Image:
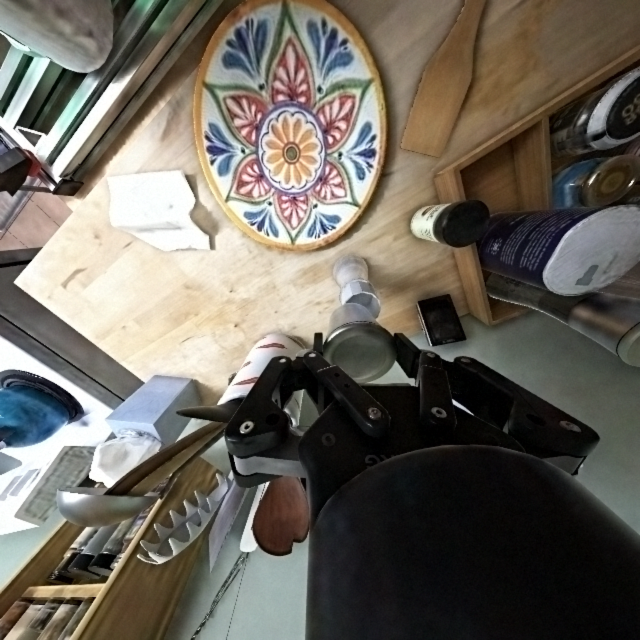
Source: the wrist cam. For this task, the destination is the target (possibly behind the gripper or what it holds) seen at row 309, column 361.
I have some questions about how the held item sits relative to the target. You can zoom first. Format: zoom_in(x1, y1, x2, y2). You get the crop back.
zoom_in(290, 250, 400, 360)
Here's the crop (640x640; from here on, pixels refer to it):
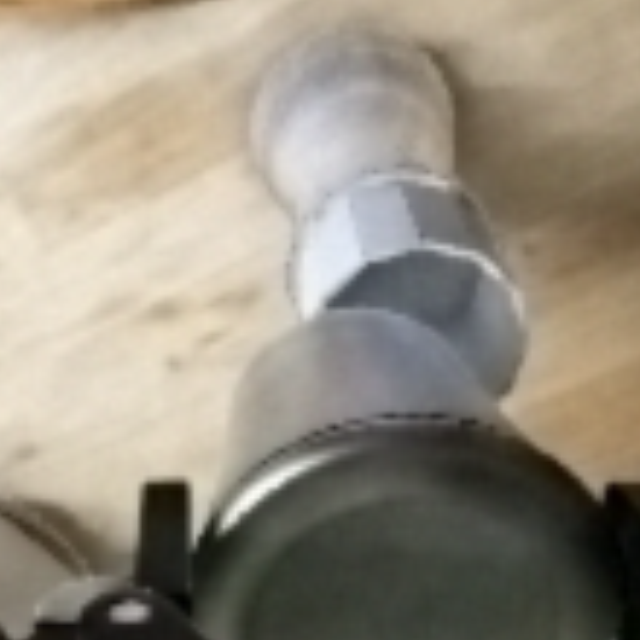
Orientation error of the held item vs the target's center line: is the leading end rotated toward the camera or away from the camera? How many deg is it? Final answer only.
Toward, 1°
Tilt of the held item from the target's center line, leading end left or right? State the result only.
Left
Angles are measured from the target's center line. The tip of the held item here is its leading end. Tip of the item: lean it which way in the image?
Right
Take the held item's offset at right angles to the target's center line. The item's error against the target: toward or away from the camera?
Away
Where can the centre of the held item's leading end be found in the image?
[349, 419]
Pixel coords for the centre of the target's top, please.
[417, 345]
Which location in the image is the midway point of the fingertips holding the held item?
[383, 522]
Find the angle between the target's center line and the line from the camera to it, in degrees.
26°
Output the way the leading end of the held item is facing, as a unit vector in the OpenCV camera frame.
[0.02, -0.48, 0.88]
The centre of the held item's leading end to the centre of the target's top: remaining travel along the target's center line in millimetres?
Can't tell exactly at this size: probably 0 to 22 mm. A closer look would settle it.
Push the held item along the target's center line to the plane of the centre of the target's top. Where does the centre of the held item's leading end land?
[348, 408]
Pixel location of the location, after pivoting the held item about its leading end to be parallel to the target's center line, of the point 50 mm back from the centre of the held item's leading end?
[375, 574]
